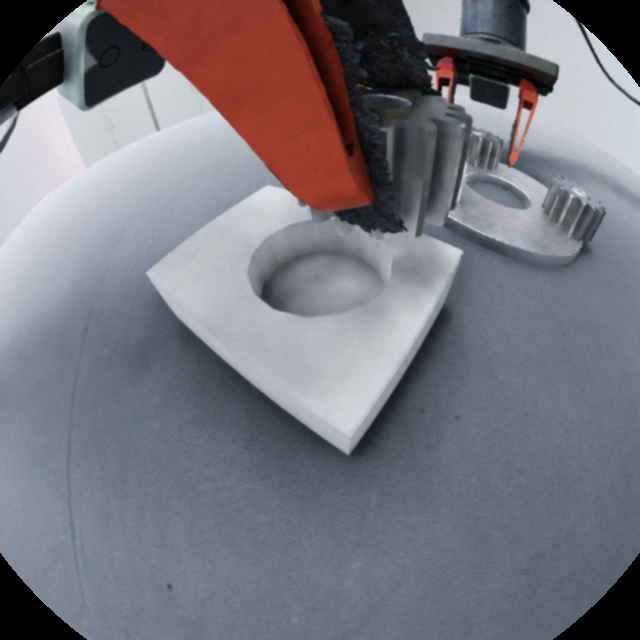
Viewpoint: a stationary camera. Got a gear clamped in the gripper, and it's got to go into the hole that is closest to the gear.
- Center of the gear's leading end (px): (376, 190)
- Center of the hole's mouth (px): (318, 257)
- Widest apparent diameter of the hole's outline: 144 px
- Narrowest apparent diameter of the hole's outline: 97 px
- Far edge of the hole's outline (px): (322, 218)
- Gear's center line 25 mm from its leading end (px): (375, 101)
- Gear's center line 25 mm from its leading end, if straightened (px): (378, 99)
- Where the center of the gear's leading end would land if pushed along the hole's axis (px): (373, 244)
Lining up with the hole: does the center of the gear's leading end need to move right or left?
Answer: Left
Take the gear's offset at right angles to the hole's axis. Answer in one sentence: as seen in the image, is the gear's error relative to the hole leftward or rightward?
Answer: Its error is rightward.
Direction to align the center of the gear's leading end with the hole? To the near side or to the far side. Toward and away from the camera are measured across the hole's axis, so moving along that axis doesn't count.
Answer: Near side
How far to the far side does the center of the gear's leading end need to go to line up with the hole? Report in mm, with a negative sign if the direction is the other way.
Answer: -6.1
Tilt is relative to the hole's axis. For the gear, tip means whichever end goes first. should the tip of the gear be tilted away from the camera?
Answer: no
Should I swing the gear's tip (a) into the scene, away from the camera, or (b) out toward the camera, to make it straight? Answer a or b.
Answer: b
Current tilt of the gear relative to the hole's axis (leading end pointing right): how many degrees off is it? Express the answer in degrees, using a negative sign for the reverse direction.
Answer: +2
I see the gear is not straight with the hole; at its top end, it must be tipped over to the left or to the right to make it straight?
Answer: It must be tipped to the right.
